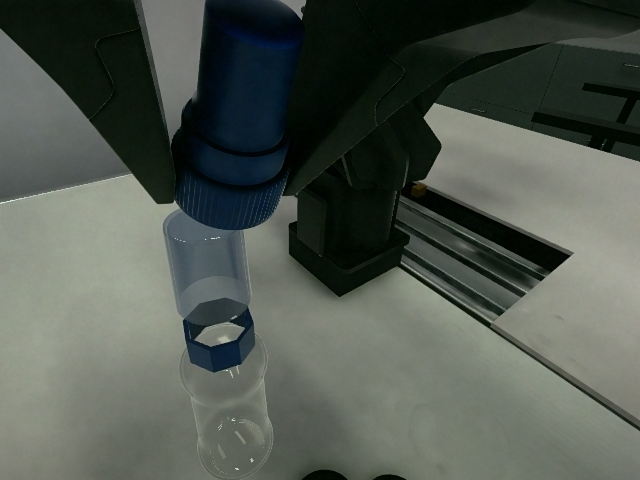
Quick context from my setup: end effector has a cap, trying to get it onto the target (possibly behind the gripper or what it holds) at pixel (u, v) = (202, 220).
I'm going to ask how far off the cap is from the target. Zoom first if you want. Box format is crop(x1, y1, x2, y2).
crop(60, 0, 410, 350)
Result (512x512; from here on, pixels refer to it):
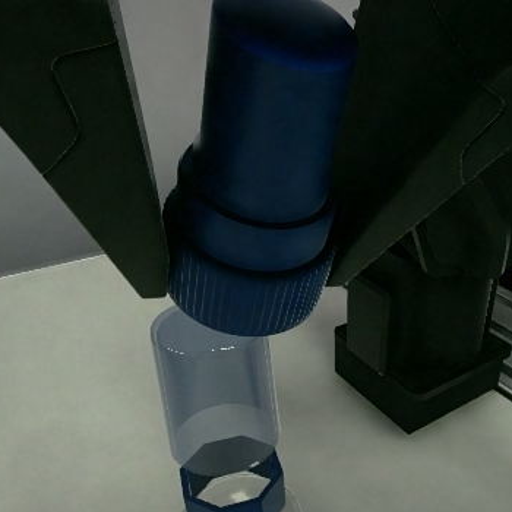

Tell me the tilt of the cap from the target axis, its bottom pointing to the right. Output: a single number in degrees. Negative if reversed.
-10

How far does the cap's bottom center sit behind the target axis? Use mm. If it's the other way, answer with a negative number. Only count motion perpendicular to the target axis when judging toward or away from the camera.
2.3

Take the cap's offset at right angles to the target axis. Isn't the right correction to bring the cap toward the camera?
Yes

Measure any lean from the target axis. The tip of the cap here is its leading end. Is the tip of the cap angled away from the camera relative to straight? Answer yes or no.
yes

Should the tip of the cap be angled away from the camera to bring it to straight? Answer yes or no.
no
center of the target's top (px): (208, 321)
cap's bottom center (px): (245, 276)
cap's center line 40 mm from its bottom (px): (282, 57)
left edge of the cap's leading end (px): (162, 273)
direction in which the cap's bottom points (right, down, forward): [-0.31, 0.58, 0.76]
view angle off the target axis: 59 degrees
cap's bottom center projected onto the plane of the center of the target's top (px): (248, 311)
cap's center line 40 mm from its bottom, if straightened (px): (218, 17)
